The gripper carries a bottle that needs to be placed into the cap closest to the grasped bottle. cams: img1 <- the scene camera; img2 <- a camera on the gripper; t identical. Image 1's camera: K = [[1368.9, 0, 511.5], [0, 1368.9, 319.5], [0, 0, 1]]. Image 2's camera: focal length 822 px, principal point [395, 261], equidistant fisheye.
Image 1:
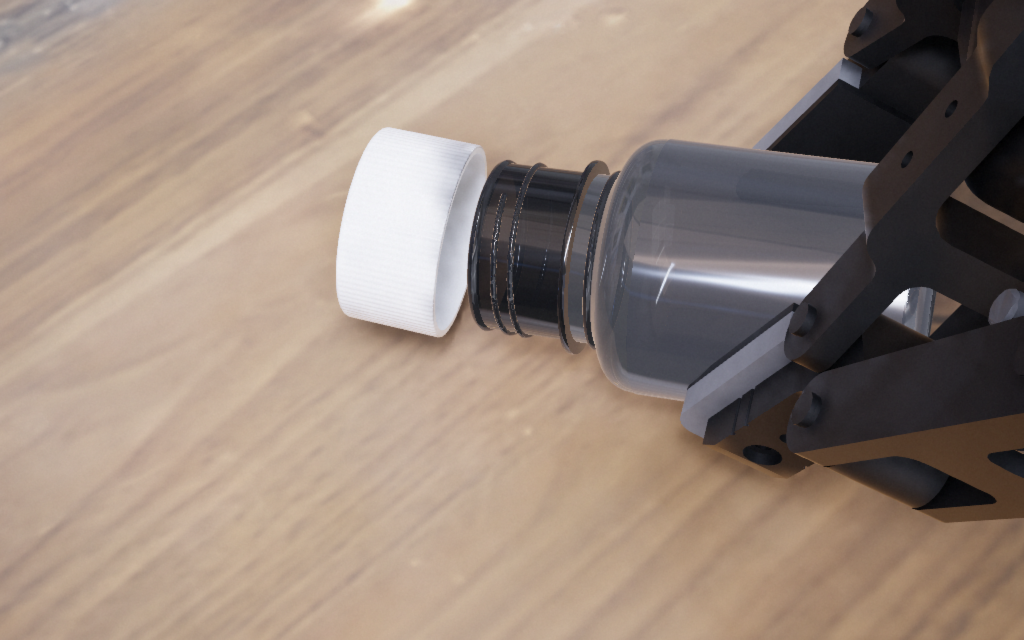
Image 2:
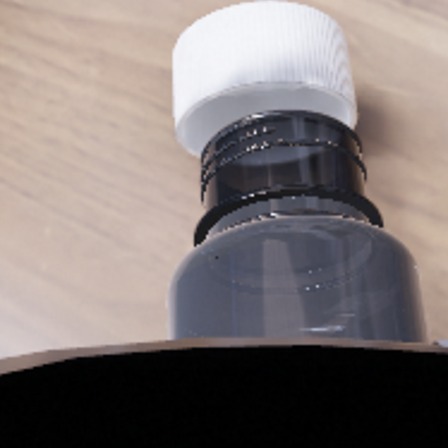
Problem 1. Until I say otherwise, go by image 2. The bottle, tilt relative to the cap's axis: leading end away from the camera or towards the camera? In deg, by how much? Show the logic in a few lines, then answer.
If it were straight, the bottle would be seen about 64° from end-on
It's seen about 56° from end-on
Its rear end leans 64 - 56 = 8° towards the camera, so its leading end points away from the camera
So: Away, 8°

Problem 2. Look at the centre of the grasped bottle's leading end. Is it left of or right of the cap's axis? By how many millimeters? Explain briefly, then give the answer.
Leading end at [281, 155], cap at [266, 127]
Gap along the axis ≈ 5.6 mm
Pushed straight in, it lands at [279, 131]
Its miss has a component of 11.9 px right
Scale that way ≈ 4.96 px/mm
Offset = 11.9 / 4.96 = 2.4 mm
So: Right, 2.4 mm

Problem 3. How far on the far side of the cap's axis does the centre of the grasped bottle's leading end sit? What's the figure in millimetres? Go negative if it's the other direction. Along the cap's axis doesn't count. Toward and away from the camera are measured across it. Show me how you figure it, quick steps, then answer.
Image 2: leading end at [281, 155], cap at [266, 127]
Image 1: leading end at [493, 245], cap at [460, 241]
Let g be the gap along the axis, d the offset away from image 2's camera, and s the offset to the right in image 2
s ≈ 2.4 mm
In image 2 it looks 5.9 mm out along the axis: 0.89 g + 0.46 d = 5.9
In image 1 it looks -0.7 mm across the axis (down is positive): 0.6 d - 0.8 s = -0.7
Solving: g = 5.6 mm, d = 2.0 mm
So: 2.0
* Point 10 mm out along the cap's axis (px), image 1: [512, 252]
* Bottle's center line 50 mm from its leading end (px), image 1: [758, 280]
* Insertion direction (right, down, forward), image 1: [-0.97, -0.21, 0.14]
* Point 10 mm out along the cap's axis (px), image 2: [271, 172]
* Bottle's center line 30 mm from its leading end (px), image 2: [294, 292]
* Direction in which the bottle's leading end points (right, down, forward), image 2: [-0.14, -0.89, 0.43]
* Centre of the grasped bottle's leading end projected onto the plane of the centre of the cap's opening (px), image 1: [464, 239]
